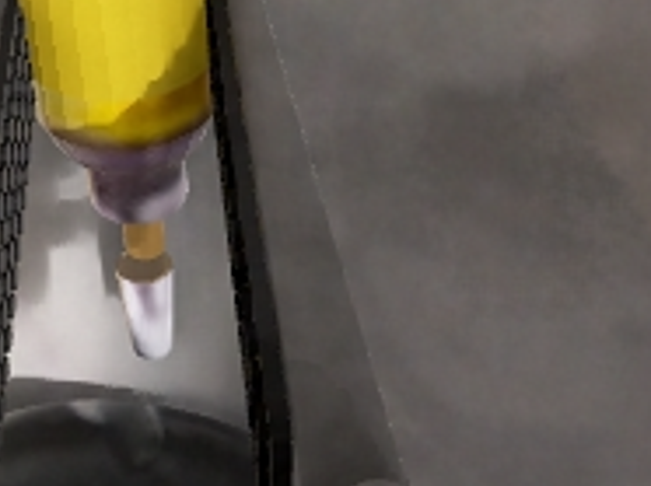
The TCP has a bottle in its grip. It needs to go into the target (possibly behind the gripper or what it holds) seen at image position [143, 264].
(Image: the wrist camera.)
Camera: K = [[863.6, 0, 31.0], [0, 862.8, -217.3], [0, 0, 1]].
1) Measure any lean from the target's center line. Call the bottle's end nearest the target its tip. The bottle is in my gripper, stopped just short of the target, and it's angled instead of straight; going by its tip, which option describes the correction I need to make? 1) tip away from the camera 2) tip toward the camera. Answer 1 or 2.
2

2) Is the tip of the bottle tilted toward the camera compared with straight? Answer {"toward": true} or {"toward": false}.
{"toward": false}

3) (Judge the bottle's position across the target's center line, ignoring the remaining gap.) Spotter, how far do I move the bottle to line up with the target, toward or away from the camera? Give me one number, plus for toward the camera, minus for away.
-4.4 mm

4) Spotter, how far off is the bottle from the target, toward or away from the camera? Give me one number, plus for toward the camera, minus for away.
+4.4 mm
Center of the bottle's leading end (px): (145, 243)
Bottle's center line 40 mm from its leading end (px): (120, 47)
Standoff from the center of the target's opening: 7.1 mm
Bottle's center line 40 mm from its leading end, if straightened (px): (123, 33)
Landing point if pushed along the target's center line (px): (149, 280)
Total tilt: 7°
